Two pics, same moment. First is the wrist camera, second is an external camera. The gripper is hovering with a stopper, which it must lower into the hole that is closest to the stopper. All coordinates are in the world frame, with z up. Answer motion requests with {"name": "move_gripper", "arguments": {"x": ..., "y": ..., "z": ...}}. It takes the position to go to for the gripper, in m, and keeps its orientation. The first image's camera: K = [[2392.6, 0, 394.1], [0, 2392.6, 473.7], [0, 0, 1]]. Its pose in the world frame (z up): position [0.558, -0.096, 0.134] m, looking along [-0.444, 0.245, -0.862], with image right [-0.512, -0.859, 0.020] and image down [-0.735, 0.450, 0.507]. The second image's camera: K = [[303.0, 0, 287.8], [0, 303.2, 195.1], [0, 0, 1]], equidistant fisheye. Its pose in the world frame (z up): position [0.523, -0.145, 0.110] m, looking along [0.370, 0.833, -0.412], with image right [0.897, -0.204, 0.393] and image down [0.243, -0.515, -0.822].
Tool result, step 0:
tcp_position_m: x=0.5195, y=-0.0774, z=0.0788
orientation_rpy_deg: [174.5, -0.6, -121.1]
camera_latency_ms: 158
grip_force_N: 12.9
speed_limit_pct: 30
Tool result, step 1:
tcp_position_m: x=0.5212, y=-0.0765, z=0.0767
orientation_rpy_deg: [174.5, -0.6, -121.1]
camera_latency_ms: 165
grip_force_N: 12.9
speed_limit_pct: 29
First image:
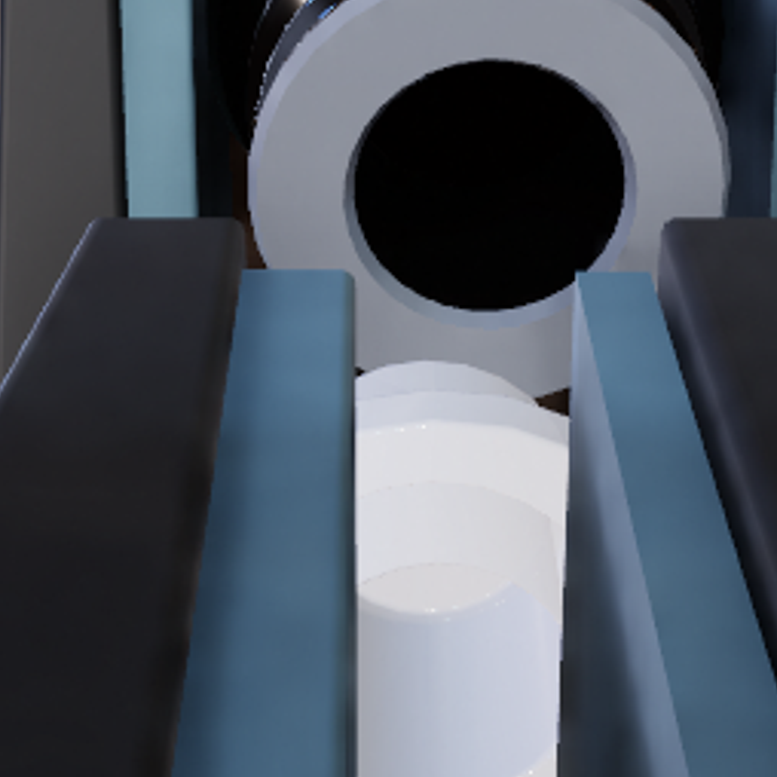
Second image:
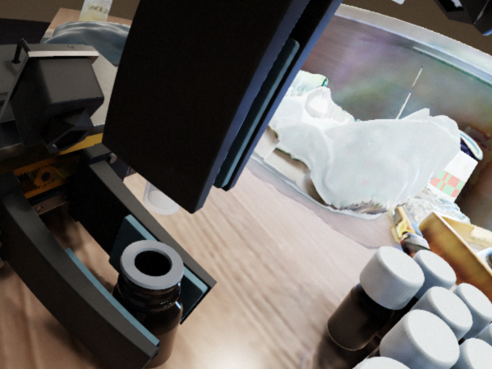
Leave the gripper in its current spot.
{"name": "move_gripper", "arguments": {"x": 0.5212, "y": -0.0765, "z": 0.0767}}
